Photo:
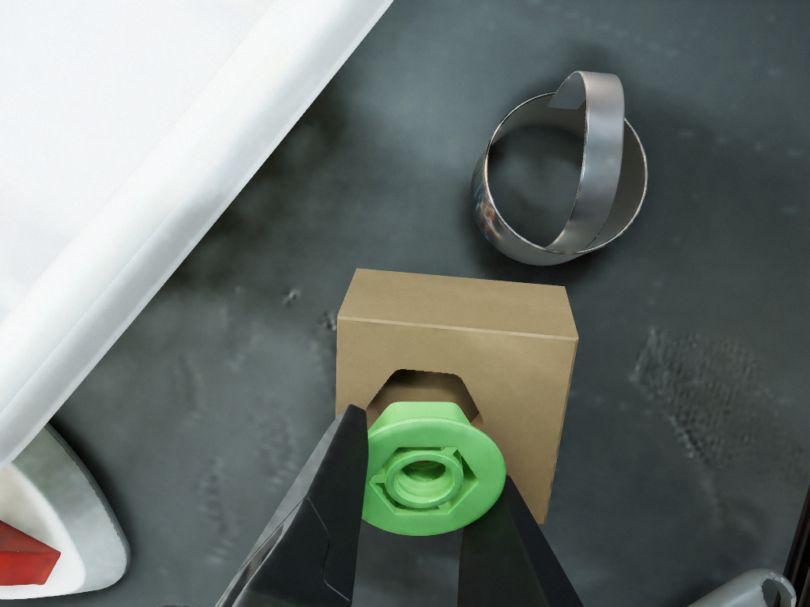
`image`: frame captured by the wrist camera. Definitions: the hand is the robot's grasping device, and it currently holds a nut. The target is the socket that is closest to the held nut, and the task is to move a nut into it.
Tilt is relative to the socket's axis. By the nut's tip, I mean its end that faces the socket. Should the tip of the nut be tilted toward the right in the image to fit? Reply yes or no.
yes
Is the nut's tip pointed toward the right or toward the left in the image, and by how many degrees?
Toward the left, 8.5°
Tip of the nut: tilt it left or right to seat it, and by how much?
Right by 8.5°
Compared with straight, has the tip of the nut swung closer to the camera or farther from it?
closer
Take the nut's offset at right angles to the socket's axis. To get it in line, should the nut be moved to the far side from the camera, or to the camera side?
To the far side from the camera, 2 mm.
